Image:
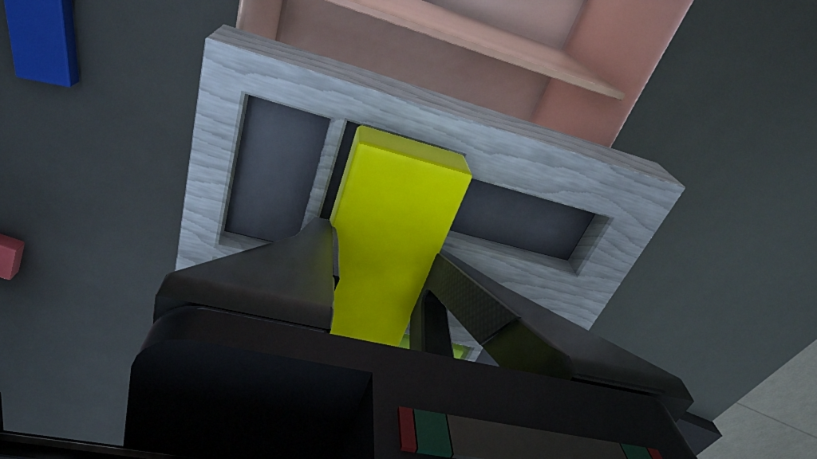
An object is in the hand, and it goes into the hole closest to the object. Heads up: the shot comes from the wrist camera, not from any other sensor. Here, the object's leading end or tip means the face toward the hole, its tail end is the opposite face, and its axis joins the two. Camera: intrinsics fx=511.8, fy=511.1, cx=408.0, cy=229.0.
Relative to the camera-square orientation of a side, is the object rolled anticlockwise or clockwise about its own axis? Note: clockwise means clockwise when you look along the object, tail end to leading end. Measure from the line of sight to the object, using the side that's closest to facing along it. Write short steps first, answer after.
Across its leading end, its midline runs from [328, 221] to [427, 245]
Square to the camera, that would run from [327, 236] to [430, 230]
So it's rolled about 20° clockwise
Final answer: clockwise

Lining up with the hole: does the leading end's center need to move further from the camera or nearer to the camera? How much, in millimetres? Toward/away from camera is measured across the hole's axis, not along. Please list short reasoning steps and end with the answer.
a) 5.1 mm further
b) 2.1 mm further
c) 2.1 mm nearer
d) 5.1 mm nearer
Leading end at [379, 233], hole at [372, 234]
Gap along the axis ≈ 2.7 mm
Pushed straight in, it lands at [378, 228]
Its miss has a component of 6.3 px nearer to the camera
Scale that way ≈ 2.98 px/mm
Offset = 6.3 / 2.98 = 2.1 mm
Final answer: b

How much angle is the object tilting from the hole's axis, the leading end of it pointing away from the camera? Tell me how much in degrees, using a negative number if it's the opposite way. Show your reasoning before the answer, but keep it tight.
If it were straight, the object would be seen about 32° from end-on
It's seen about 31° from end-on
Its tail end leans 32 - 31 = 1° nearer to the camera, so its leading end points further from the camera
Final answer: +1

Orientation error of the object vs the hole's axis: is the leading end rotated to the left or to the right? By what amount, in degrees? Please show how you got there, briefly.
Leading end at [379, 233]
10 mm back along its center line: [380, 253]
If it were straight, that would be at [379, 253]
The difference has a component of 0.3 px to the right
At about 3.82 px/mm, that's 0.3 / 3.82 = 0.1 mm
Its tail end leans asin(0.1 / 10) = 1° that way, so its leading end points to the left
Final answer: left, 1 deg

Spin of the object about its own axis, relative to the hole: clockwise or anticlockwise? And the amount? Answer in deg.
0 deg

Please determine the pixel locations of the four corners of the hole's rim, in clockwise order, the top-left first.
[345, 119], [465, 154], [393, 324], [293, 303]

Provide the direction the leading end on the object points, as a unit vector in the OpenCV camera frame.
[-0.08, -0.51, 0.86]

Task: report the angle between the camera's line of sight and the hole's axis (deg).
32 deg

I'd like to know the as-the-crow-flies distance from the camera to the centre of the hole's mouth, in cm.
14.6 cm
